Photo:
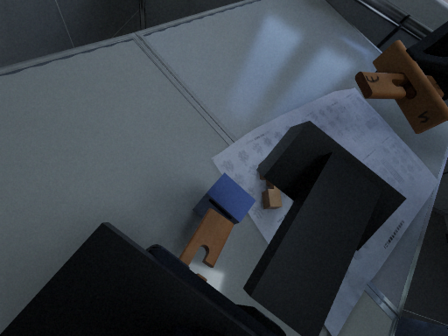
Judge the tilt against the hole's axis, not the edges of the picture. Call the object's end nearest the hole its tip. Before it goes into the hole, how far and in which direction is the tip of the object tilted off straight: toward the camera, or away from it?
9° away from the camera

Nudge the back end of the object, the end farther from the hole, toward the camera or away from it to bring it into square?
Away from it

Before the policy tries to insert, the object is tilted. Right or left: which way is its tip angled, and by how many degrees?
Left, 8 degrees

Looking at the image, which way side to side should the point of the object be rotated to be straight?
Right

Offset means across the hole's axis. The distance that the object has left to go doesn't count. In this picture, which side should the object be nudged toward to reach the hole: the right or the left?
It should be nudged toward the left.

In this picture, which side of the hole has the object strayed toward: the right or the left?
It has strayed toward the right.
